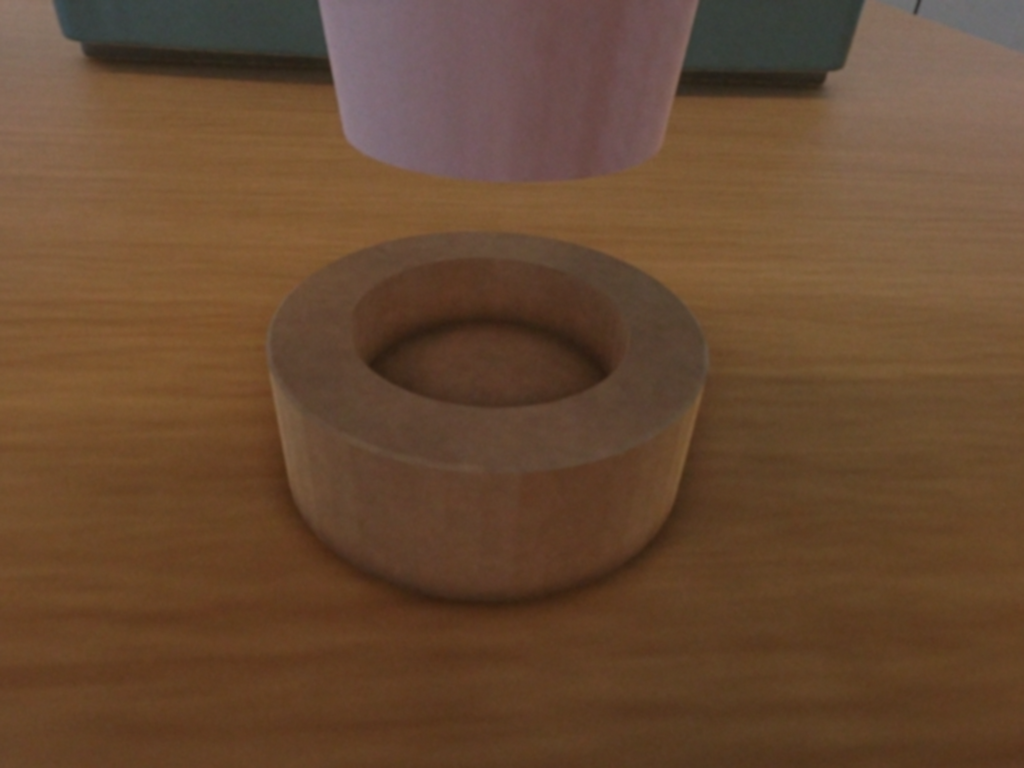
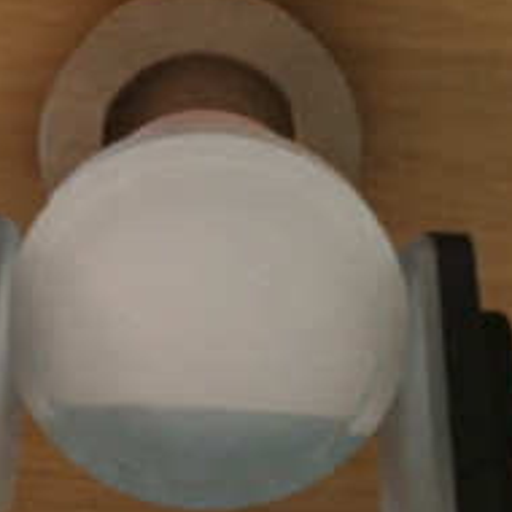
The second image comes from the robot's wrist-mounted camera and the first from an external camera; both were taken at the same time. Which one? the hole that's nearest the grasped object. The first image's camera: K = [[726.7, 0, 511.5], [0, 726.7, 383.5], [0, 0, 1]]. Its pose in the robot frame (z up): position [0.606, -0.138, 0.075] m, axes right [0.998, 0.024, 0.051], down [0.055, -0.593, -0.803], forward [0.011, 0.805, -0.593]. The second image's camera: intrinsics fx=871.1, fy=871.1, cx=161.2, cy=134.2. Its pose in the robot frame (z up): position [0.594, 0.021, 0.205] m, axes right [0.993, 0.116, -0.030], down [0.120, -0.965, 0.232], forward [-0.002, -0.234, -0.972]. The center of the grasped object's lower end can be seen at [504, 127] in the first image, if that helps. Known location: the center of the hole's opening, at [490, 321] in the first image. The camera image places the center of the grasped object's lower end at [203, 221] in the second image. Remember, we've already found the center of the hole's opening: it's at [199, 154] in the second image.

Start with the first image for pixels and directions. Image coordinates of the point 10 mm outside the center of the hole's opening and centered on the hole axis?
[492, 269]

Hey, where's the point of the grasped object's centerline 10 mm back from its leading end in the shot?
[506, 50]

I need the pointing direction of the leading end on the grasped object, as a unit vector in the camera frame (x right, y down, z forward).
[-0.04, 0.82, 0.57]

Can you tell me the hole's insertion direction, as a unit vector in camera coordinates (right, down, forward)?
[-0.05, 0.80, 0.59]

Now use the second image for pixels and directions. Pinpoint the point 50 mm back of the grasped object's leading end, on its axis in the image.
[205, 331]

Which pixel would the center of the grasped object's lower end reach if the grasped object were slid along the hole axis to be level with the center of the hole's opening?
[200, 172]

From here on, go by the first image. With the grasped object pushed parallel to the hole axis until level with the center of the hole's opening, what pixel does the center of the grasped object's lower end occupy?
[494, 334]

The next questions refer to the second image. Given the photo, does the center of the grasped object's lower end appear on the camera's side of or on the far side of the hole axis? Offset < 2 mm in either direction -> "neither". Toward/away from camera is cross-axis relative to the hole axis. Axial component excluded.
far side

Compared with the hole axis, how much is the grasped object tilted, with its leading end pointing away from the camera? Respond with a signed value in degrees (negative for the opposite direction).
1.4

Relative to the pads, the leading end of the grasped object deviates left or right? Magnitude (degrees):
right, 0.1°

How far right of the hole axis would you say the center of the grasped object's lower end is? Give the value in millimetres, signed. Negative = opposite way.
0.1

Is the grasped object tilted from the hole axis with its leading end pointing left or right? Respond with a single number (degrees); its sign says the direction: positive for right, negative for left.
0.6
